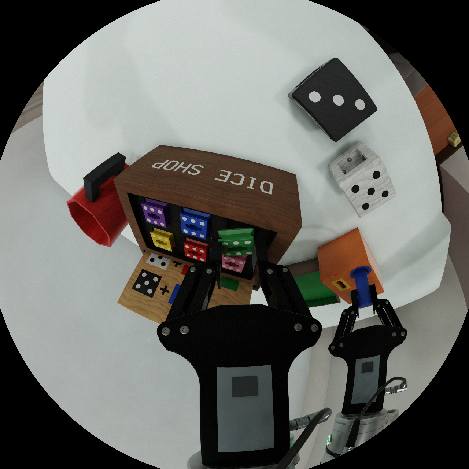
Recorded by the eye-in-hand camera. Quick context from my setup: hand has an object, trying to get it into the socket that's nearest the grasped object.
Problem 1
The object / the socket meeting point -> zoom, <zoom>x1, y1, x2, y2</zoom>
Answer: <zoom>200, 170, 300, 270</zoom>
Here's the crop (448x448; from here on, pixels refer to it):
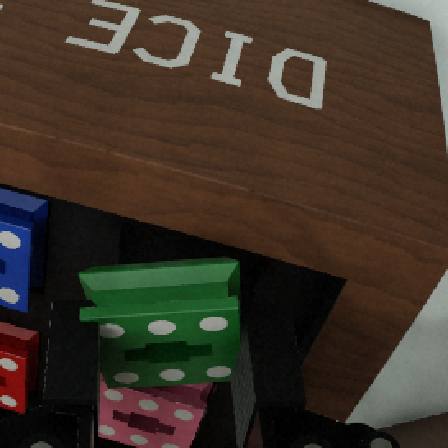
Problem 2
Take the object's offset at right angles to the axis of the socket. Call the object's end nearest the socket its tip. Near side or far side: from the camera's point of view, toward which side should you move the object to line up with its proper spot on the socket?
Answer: Far side
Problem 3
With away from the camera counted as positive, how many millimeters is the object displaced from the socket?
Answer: -11.3 mm
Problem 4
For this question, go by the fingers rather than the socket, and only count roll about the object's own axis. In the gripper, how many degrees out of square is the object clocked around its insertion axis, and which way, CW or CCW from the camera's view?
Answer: 10° CCW
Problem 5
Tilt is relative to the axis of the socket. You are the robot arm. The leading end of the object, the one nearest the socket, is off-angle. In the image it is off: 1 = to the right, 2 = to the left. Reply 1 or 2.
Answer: 2
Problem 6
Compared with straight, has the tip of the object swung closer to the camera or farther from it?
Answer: closer
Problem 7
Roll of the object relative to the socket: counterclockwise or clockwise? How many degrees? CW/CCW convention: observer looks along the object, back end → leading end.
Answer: counterclockwise, 15 deg
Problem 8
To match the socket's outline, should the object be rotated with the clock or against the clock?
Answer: with
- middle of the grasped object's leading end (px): (166, 298)
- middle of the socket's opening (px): (181, 289)
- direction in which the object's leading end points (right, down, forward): [0.00, -0.83, 0.56]
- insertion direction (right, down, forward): [0.22, -0.72, 0.65]
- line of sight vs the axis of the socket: 49 deg
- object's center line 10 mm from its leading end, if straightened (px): (153, 341)
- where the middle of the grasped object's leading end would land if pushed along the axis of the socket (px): (181, 247)
